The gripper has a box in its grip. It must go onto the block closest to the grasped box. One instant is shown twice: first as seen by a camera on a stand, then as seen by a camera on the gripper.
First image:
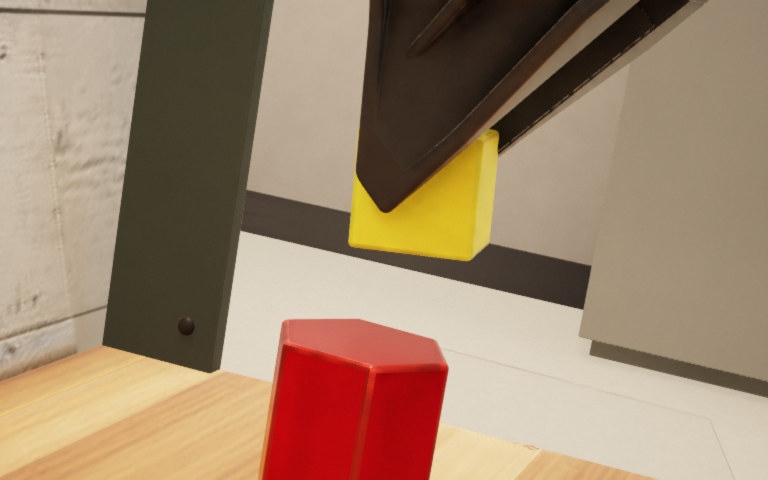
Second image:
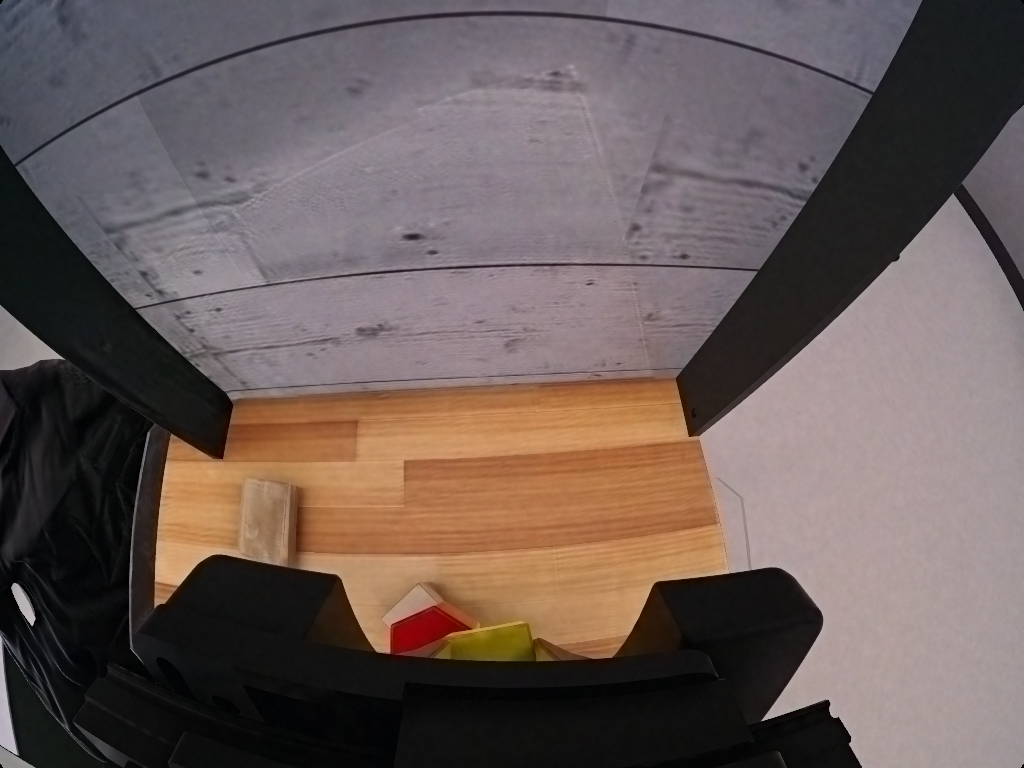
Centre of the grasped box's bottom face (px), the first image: (420, 246)
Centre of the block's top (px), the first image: (363, 340)
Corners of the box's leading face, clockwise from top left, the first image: (346, 247), (373, 232), (489, 246), (471, 262)
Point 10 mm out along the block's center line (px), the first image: (370, 298)
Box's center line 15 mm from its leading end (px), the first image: (426, 185)
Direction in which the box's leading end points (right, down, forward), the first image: [-0.09, 0.98, 0.15]
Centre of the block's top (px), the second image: (432, 652)
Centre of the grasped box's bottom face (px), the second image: (494, 662)
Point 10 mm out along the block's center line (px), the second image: (428, 656)
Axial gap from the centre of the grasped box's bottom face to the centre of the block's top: 19.0 mm
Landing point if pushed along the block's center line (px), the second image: (494, 654)
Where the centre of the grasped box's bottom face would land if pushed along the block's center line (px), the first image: (407, 322)
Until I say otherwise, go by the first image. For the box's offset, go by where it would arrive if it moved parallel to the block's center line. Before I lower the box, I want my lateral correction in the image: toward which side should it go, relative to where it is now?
The left.
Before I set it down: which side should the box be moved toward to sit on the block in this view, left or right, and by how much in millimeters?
Left, 9.5 millimeters
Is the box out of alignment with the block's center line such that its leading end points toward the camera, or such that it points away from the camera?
Toward
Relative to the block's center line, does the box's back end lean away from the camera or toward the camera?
Away
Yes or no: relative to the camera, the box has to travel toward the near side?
Yes
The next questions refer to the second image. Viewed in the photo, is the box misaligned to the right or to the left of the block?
Right
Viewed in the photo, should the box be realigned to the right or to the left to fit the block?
Left
